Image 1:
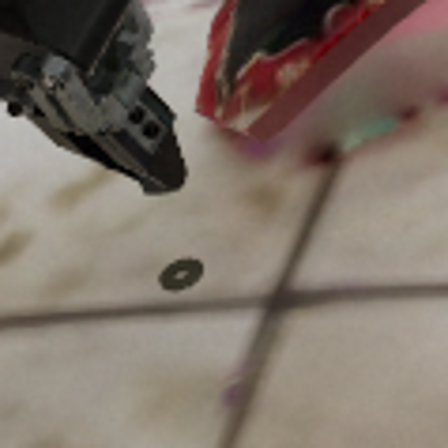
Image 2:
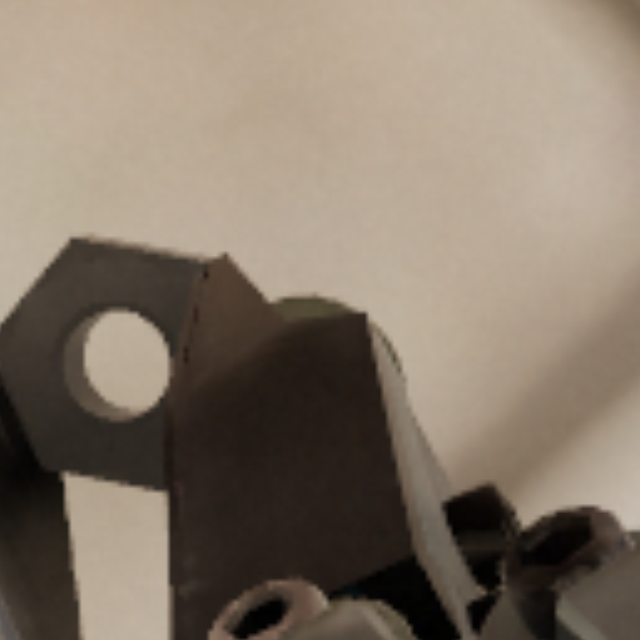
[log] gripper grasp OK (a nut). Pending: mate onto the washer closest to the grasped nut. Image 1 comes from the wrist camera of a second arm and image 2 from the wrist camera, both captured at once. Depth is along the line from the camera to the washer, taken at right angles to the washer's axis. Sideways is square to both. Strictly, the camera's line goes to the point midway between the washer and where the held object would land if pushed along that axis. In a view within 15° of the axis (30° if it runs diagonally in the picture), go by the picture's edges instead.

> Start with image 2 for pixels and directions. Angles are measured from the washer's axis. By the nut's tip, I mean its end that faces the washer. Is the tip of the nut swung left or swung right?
It's swung left.

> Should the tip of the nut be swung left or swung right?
It should be swung right.

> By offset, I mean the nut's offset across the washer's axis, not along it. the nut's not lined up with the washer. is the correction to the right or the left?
to the right

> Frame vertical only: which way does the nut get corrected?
Toward the bottom

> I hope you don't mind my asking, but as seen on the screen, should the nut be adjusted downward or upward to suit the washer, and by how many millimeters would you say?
Downward, 6.9 mm
